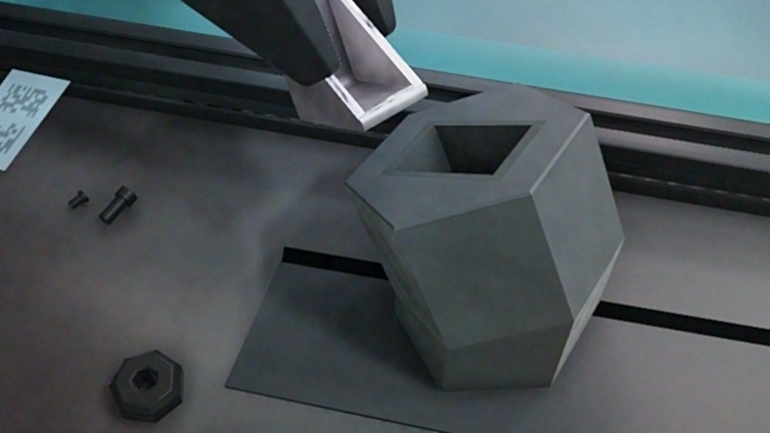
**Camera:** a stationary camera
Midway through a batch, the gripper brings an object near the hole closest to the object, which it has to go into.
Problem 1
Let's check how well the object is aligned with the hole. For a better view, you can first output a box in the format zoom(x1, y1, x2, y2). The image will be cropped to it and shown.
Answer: zoom(130, 0, 550, 420)
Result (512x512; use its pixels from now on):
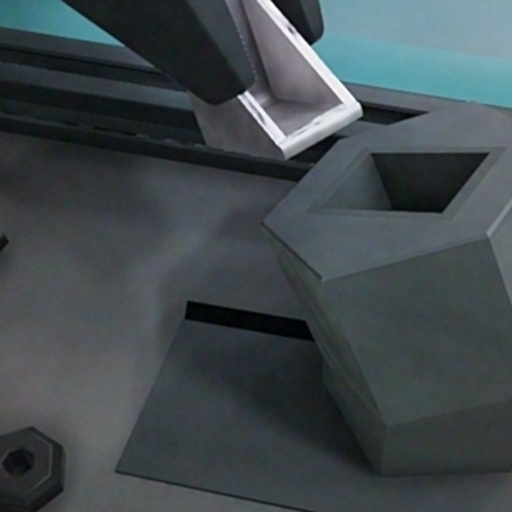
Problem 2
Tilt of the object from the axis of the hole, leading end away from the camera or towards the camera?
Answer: Towards
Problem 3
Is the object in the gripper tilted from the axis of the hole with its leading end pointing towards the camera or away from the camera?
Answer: Towards
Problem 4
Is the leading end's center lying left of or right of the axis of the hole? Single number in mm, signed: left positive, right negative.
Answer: 18
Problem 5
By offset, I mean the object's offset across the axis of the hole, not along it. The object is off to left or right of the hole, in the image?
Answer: Left
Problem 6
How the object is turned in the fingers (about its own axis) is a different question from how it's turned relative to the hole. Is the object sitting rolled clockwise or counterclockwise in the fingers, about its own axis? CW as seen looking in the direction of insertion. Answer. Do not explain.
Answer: Clockwise
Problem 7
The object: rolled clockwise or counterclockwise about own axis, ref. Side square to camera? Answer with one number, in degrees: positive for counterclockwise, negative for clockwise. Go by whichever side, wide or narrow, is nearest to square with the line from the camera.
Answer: 31
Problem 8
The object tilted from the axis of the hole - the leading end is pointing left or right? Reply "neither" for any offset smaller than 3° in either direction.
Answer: Left
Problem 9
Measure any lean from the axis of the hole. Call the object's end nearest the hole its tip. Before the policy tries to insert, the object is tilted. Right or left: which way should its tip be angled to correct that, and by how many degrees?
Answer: Right, 5 degrees
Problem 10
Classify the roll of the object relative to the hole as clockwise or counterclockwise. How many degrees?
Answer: 15° clockwise
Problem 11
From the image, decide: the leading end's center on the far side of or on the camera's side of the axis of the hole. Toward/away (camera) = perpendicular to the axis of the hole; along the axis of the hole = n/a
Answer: Far side
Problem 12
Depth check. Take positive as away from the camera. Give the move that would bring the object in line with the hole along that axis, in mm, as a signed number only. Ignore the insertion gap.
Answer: -7
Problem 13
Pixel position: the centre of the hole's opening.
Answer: (403, 180)
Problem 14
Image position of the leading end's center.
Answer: (282, 132)
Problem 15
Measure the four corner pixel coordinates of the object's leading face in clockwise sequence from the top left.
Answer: (207, 146), (279, 107), (363, 117), (286, 161)
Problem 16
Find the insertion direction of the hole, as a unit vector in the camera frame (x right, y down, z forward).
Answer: [0.36, 0.79, 0.51]
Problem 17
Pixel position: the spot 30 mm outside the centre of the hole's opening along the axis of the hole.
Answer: (350, 39)
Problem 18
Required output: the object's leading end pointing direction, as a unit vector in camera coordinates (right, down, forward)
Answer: [0.29, 0.86, 0.42]
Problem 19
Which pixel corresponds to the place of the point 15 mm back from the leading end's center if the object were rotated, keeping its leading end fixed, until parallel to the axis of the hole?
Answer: (252, 62)
